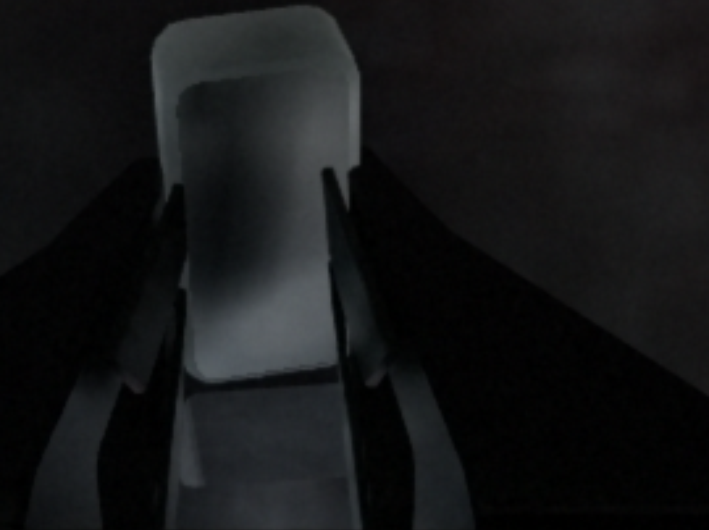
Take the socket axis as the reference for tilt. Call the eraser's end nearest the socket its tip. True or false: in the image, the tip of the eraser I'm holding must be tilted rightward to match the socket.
True

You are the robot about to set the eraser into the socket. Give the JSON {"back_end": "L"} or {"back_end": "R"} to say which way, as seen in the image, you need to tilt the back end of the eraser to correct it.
{"back_end": "L"}

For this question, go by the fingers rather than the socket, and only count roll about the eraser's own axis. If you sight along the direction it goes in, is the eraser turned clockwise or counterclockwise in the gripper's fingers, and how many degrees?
Counterclockwise, 10 degrees

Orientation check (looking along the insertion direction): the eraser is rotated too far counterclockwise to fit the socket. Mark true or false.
True

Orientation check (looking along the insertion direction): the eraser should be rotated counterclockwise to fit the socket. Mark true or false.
False
